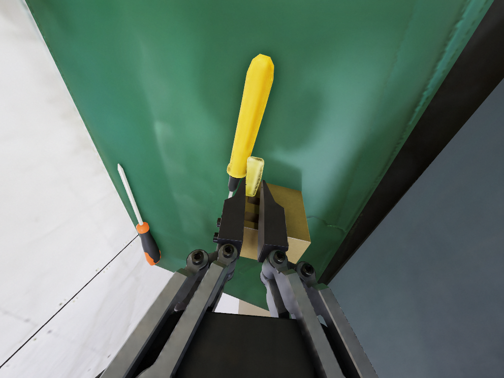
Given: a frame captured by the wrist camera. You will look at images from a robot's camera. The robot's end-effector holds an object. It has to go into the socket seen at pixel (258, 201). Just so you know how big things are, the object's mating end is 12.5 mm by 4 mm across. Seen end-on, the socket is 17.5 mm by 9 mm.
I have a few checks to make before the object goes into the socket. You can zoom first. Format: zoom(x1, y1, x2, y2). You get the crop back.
zoom(200, 130, 300, 230)
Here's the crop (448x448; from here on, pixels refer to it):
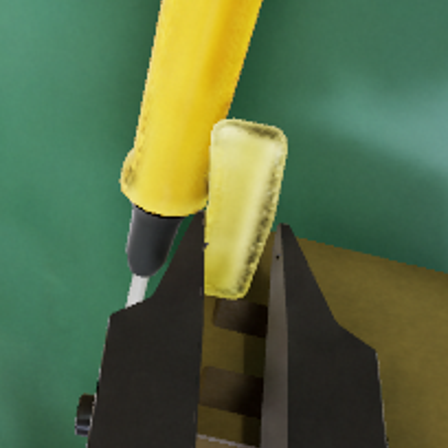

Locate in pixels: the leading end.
(215, 291)

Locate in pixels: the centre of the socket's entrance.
(259, 320)

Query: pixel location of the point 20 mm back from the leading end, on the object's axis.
(238, 204)

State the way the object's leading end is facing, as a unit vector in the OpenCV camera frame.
[-0.21, 0.76, 0.61]

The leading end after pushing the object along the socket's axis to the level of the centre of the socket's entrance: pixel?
(214, 295)

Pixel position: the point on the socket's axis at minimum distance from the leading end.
(260, 317)

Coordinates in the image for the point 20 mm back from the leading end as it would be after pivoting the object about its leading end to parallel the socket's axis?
(238, 204)

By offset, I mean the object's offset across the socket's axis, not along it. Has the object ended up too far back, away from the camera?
Yes

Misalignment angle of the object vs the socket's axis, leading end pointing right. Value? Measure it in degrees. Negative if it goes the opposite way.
0

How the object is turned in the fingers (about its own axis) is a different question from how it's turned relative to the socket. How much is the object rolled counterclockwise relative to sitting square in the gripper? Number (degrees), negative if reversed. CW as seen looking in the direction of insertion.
3

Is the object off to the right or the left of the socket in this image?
The left

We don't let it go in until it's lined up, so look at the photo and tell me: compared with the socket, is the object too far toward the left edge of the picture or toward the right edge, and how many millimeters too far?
Toward the left edge, 9.4 mm
